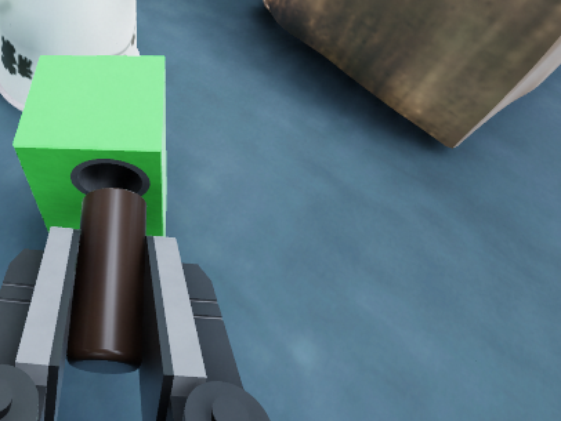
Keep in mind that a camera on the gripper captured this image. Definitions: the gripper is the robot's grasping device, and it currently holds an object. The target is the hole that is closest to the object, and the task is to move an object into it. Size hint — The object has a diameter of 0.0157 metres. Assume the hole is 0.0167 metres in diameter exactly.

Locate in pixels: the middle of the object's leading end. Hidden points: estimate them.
[114, 203]

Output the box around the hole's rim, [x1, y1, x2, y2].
[77, 163, 142, 197]

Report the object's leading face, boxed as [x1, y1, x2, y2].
[82, 187, 146, 217]

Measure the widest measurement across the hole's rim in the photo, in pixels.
65 px

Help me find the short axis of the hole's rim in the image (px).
34 px

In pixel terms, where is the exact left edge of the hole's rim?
[77, 177]

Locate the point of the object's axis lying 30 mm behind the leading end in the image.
[105, 342]

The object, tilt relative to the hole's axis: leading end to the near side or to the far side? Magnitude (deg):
Near side, 1.3 degrees

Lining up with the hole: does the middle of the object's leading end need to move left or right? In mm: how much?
Left, 1.7 mm

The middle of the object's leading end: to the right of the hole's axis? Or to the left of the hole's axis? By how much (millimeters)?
Right, 1.7 mm
